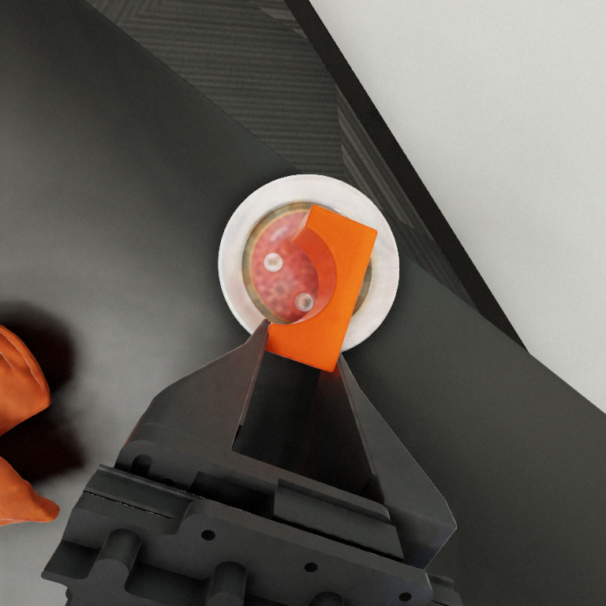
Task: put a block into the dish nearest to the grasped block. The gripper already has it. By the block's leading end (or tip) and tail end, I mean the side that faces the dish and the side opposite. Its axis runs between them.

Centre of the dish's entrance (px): (312,265)

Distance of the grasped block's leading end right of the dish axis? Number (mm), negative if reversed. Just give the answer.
-3.1

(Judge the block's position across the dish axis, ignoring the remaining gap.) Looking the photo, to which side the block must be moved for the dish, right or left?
Right
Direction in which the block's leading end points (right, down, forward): [-0.21, 0.09, 0.97]
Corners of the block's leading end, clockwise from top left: (298,223), (355,246), (315,367), (255,347)
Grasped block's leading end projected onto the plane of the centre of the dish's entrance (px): (306,295)
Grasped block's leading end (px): (307,294)

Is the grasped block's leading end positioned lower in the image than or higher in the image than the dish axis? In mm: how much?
Lower, 14.2 mm

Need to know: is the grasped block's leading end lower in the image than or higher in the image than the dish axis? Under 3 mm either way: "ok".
Lower
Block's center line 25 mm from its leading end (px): (320,288)

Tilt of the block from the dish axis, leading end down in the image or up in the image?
Down
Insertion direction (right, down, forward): [-0.17, 0.05, 0.98]
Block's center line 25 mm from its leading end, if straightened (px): (318,290)
